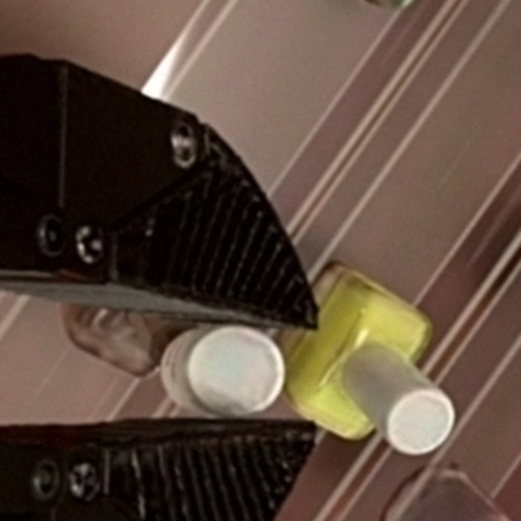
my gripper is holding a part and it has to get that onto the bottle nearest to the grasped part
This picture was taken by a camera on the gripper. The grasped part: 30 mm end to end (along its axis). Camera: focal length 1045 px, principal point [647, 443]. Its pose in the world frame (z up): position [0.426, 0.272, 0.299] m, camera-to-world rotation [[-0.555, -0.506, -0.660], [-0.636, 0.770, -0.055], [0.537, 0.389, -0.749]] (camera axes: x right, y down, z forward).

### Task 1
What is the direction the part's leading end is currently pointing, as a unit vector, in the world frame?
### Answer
[-0.25, 0.24, -0.94]

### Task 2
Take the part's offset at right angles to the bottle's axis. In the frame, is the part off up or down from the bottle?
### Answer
up

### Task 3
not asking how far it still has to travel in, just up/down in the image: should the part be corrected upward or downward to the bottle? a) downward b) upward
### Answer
a

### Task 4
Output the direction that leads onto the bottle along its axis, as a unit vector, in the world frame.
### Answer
[0.00, 0.00, -1.00]

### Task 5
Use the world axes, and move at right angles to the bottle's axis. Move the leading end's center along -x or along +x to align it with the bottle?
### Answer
-x

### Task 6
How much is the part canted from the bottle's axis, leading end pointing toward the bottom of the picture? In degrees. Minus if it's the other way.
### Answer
20

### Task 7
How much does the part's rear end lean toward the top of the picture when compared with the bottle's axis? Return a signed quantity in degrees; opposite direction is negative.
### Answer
20

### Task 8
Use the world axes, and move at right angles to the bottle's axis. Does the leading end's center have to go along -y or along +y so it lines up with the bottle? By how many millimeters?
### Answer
3 mm +y

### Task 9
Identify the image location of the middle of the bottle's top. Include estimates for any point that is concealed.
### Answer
[179, 348]

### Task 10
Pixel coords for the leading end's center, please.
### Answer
[207, 371]

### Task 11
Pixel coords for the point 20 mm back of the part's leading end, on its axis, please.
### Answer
[225, 371]

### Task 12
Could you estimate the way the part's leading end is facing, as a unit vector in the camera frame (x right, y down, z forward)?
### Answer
[-0.52, -0.06, 0.85]

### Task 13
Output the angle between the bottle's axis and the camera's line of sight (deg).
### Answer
21

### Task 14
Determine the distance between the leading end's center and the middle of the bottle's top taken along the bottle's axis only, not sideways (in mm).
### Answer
24

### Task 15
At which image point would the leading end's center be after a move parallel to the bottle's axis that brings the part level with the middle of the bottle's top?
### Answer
[182, 332]
